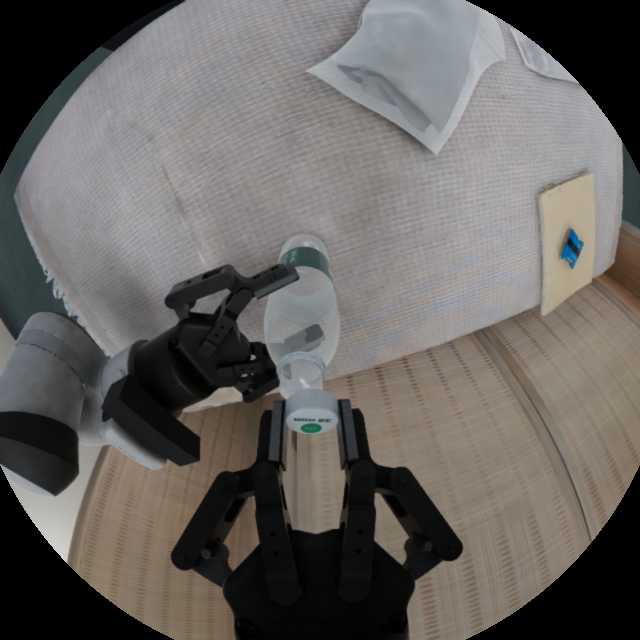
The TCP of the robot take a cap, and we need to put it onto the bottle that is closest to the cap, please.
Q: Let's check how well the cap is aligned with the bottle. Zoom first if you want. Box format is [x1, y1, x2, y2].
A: [260, 330, 360, 430]
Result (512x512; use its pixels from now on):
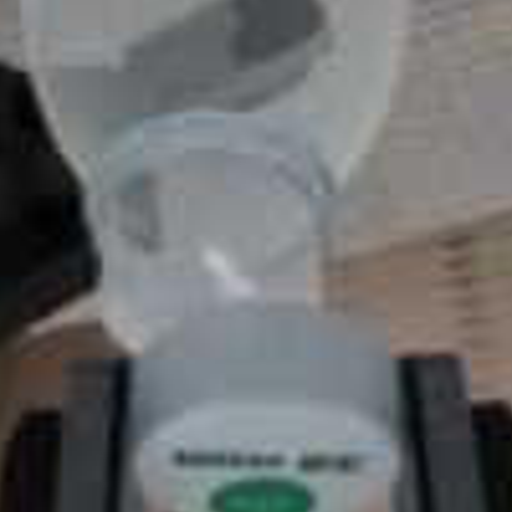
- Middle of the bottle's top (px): (209, 310)
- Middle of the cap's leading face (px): (264, 379)
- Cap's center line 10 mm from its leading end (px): (267, 451)
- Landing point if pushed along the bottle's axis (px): (263, 341)
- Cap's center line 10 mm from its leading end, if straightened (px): (266, 450)

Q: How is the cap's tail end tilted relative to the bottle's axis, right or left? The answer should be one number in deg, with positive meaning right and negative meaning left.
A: 0

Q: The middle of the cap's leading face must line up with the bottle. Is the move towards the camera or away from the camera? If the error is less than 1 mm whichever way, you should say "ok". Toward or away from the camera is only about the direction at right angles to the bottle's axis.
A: Towards
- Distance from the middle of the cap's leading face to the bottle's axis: 8.8 mm
